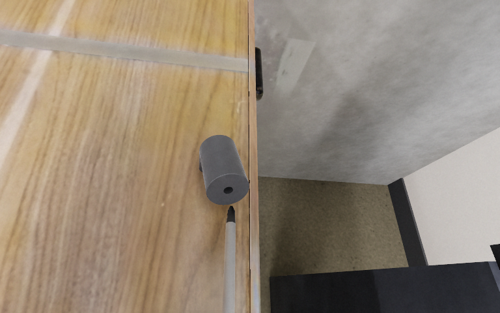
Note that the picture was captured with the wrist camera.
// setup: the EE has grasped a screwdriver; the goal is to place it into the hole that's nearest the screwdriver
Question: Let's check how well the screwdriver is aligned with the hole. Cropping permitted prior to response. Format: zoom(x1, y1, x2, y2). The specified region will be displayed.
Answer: zoom(190, 170, 290, 270)
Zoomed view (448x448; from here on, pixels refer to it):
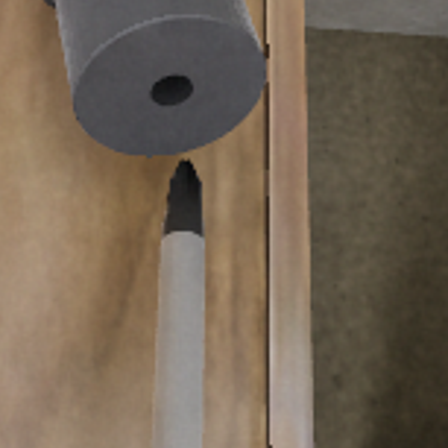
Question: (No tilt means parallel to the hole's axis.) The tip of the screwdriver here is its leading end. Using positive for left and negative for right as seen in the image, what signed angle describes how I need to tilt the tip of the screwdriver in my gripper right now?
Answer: 13°
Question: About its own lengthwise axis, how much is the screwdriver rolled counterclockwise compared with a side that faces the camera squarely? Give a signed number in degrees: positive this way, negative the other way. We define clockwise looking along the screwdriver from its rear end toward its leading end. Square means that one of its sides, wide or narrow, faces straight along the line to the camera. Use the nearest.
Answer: -6
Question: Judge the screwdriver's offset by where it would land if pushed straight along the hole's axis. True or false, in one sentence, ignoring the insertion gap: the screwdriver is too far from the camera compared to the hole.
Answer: True, it is too far from the camera.
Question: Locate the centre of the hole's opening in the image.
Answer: (171, 90)
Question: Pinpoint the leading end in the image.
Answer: (185, 161)
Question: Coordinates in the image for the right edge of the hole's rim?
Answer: (193, 84)
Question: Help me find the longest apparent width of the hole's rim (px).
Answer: 44
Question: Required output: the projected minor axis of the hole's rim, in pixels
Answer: 30
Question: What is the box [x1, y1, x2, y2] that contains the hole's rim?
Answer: [150, 74, 193, 106]
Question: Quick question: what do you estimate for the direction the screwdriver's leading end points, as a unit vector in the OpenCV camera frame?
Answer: [-0.03, -0.66, 0.75]
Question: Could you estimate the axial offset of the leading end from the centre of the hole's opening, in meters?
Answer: 0.0119
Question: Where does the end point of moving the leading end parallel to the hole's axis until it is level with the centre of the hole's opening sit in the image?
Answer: (170, 103)
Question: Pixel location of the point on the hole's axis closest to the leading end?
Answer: (187, 149)
